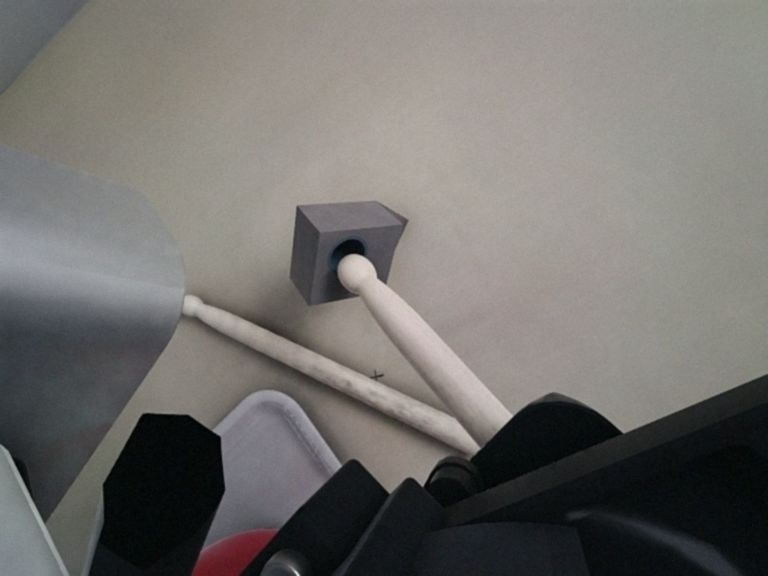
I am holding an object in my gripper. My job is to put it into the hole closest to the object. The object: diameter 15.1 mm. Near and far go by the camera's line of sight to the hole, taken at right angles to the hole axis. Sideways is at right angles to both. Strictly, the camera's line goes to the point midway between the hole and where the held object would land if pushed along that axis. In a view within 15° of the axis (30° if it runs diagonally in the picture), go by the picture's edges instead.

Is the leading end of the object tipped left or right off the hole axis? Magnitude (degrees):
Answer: 0°

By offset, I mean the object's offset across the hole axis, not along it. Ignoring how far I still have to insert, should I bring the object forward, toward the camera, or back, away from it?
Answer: I should bring it back.

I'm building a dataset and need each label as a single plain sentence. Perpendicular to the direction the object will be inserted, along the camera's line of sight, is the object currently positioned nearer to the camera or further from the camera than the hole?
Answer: It is positioned nearer to the camera.

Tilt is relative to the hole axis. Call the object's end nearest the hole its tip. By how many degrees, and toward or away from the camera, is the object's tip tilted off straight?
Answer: 7 degrees, toward the camera.

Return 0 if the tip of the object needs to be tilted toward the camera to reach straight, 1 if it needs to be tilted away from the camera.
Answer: 1

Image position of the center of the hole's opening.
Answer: [347, 256]

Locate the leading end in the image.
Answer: [344, 260]

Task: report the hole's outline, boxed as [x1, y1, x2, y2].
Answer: [330, 239, 364, 272]

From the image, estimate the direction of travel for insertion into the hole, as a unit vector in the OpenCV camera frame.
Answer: [-0.51, -0.57, 0.64]

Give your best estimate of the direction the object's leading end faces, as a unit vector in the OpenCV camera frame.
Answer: [-0.57, -0.62, 0.54]

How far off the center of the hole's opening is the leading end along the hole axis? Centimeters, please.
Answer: 0.29 cm

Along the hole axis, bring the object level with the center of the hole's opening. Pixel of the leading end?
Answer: [341, 256]

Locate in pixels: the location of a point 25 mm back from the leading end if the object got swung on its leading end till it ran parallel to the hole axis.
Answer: [373, 293]
